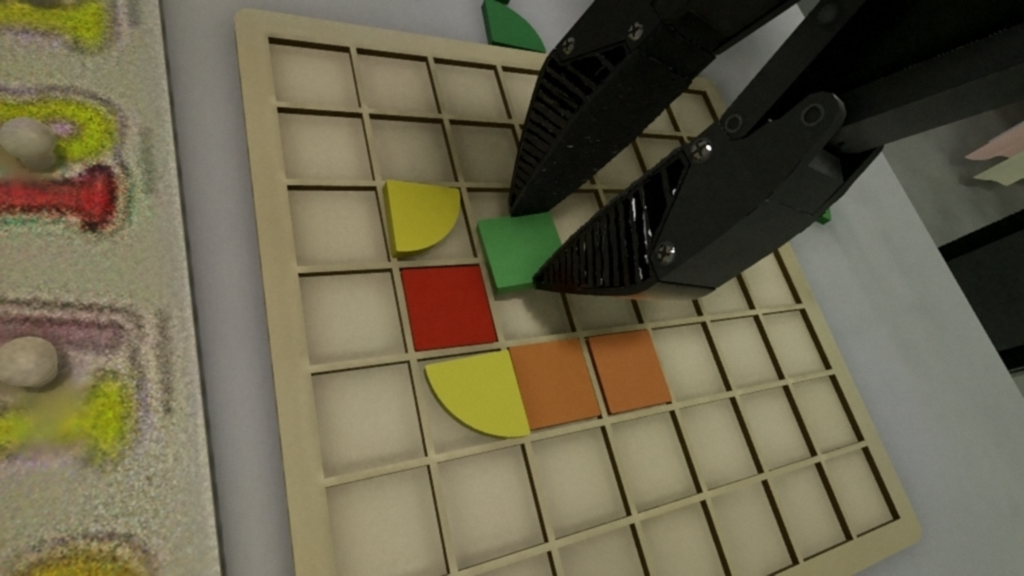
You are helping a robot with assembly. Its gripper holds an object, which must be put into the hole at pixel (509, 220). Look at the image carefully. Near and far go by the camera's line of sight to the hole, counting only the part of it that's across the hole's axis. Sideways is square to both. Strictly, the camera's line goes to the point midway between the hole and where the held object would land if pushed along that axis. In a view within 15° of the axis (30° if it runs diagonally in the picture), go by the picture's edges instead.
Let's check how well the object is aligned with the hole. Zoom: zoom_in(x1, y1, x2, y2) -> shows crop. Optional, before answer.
zoom_in(390, 120, 660, 390)
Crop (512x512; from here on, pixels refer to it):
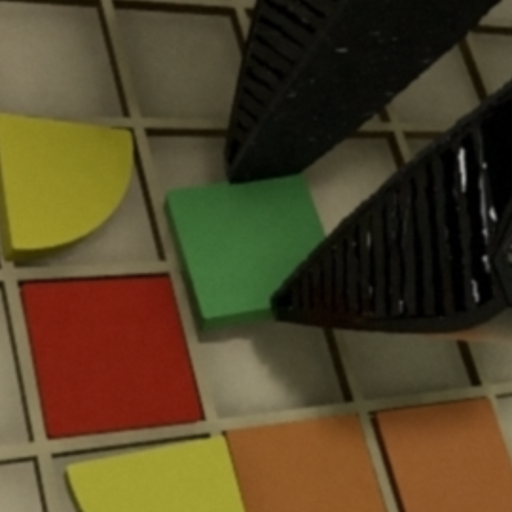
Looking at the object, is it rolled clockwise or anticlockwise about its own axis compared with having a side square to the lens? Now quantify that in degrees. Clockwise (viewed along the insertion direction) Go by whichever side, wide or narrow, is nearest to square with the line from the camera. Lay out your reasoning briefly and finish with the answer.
Across its bottom, its midline runs from [180, 266] to [318, 245]
Square to the camera, that would run from [181, 231] to [319, 280]
So it's rolled about 33° anticlockwise
=> Anticlockwise, 33°
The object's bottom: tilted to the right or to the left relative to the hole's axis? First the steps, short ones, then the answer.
Bottom at [250, 255]
10 mm back along its center line: [261, 225]
If it were straight, that would be at [273, 229]
The difference has a component of 12.1 px to the left
At about 5.8 px/mm, that's 12.1 / 5.8 = 2.1 mm
Its back end leans asin(2.1 / 10) = 12° that way, so its bottom points to the right
=> Right
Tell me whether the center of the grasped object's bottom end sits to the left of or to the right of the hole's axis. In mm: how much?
Right, 10.9 mm
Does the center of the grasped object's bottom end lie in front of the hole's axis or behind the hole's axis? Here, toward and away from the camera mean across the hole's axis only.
In front
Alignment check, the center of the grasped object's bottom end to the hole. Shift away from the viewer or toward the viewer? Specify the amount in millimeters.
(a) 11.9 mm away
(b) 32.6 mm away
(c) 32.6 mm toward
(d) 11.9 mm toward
a
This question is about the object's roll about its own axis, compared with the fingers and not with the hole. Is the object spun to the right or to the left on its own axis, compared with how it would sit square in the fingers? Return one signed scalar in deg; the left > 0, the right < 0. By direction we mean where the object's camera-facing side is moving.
0
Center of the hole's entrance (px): [227, 191]
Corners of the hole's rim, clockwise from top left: [142, 127], [272, 128], [310, 254], [176, 261]
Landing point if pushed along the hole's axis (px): [240, 267]
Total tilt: 13°
